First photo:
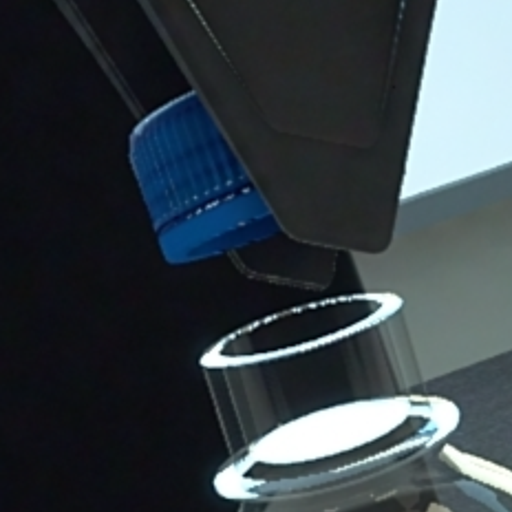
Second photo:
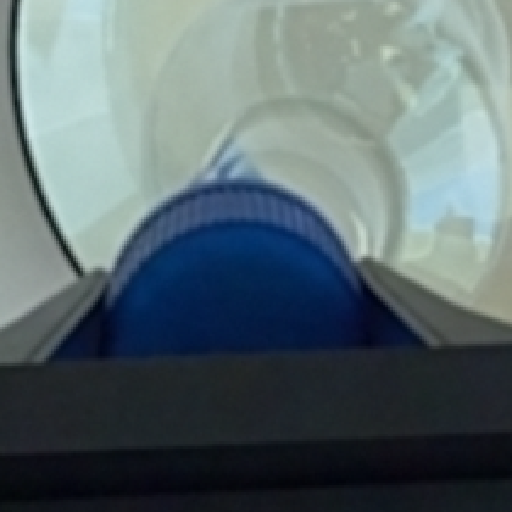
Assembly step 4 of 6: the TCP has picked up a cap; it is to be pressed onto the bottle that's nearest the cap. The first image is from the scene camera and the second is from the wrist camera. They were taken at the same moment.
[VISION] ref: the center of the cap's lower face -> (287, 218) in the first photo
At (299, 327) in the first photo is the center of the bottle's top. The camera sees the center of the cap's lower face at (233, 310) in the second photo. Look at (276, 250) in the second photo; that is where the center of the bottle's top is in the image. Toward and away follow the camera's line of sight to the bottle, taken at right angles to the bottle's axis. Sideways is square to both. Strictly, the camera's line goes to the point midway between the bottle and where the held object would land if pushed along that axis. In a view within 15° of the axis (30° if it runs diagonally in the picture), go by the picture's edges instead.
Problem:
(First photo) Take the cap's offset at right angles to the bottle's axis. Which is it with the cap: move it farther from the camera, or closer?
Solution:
Move it farther from the camera, 2.2 mm.
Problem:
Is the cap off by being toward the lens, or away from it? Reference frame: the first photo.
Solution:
Toward the lens, 2.2 mm.
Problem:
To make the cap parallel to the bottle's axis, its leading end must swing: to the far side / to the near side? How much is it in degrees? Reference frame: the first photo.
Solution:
far side, 13.7°
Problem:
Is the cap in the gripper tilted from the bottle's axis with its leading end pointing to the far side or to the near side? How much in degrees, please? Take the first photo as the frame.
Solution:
near side, 13.7°
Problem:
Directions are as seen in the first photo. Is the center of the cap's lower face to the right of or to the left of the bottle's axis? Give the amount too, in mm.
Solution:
right, 2.5 mm
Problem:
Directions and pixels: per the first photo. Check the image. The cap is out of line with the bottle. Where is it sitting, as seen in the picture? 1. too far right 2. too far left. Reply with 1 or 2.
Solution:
1
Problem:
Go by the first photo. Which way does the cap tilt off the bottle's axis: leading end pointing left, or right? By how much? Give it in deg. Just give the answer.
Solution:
right, 3.8°
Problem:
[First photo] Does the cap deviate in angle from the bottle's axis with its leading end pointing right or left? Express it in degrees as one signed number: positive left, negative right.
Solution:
-3.8
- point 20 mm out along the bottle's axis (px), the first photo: (254, 177)
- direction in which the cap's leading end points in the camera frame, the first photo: [0.35, 0.94, 0.00]
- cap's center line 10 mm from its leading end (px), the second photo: (235, 346)
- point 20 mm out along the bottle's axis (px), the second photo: (244, 315)
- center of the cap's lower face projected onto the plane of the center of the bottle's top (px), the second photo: (257, 264)
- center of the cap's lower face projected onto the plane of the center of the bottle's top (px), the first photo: (319, 324)
